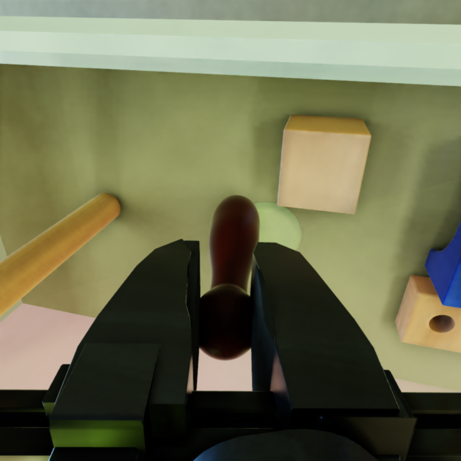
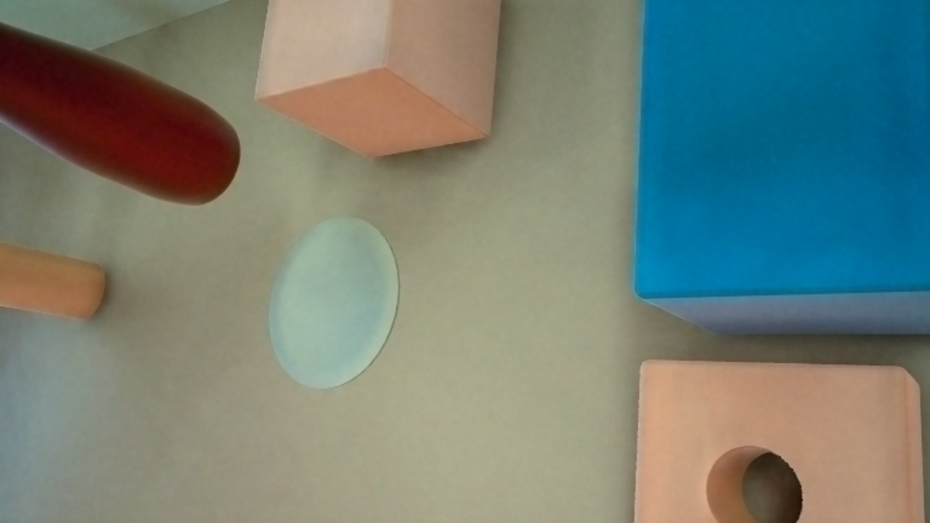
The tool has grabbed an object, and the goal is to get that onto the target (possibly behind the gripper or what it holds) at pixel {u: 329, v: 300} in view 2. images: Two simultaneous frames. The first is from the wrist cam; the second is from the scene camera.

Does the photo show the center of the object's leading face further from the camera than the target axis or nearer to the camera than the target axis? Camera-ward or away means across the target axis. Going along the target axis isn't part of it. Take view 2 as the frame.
further
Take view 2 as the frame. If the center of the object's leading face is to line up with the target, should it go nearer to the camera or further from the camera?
nearer
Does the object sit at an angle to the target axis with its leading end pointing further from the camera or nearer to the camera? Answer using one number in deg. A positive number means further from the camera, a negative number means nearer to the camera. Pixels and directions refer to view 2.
10
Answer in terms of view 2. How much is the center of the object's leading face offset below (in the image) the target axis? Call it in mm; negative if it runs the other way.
-17
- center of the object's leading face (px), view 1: (236, 213)
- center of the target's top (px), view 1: (266, 233)
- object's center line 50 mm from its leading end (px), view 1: (228, 291)
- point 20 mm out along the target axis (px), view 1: (260, 254)
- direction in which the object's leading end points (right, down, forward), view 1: [0.06, -0.49, 0.87]
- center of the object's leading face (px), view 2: (205, 162)
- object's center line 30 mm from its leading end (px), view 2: (61, 96)
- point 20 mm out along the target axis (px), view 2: (248, 279)
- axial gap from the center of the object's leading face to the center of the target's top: 25 mm
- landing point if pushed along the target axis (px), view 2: (304, 201)
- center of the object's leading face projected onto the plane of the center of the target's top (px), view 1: (247, 191)
